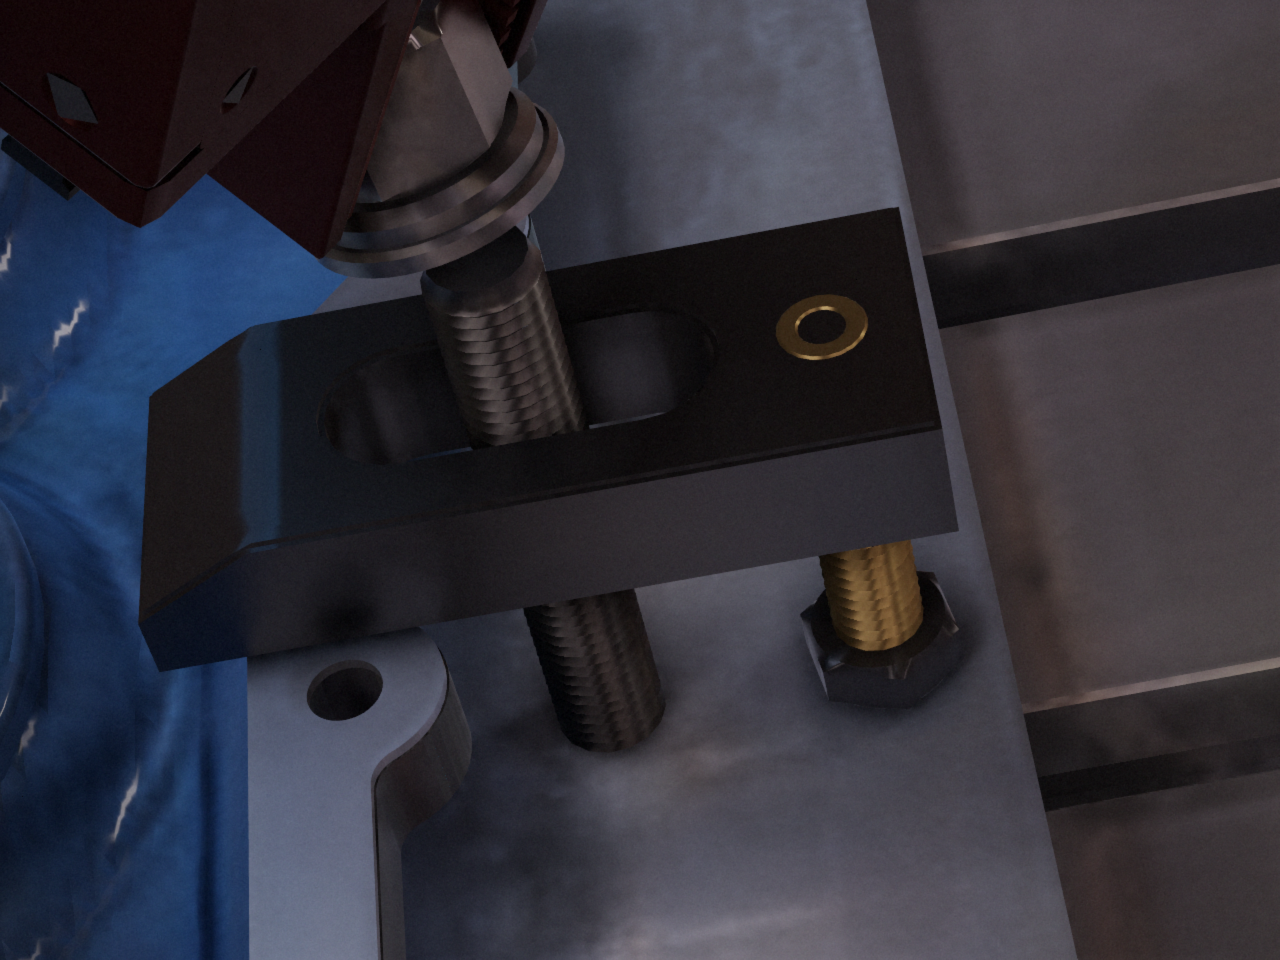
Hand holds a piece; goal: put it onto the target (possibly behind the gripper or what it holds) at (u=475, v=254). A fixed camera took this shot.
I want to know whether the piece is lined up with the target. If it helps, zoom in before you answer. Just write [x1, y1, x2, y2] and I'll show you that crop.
[160, 0, 640, 480]
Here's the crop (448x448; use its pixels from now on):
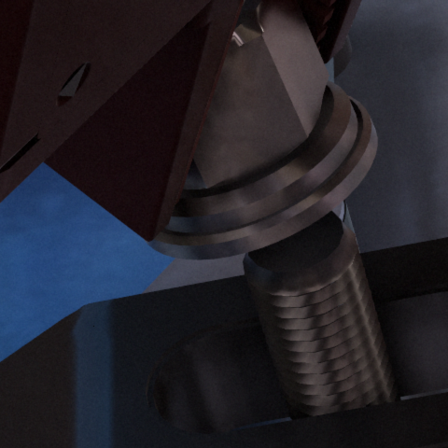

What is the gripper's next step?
Tilt the piece's rear end 7° right and 10° towards the camera, pivoting on its bottom. Shift the piece 2.4 mm right and 2.4 mm towards the camera. Then slide it straight on.

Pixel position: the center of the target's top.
(294, 237)

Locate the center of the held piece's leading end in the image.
(257, 179)

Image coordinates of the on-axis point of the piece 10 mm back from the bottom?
(227, 114)

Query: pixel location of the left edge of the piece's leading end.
(139, 229)

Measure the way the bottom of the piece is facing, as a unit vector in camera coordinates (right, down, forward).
[0.33, 0.75, 0.58]

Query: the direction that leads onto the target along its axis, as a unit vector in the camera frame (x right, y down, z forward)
[0.18, 0.68, 0.71]

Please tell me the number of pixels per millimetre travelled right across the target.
7.9

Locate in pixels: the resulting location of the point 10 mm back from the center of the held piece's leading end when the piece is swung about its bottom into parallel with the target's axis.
(238, 118)

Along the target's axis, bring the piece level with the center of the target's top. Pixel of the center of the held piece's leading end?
(273, 231)
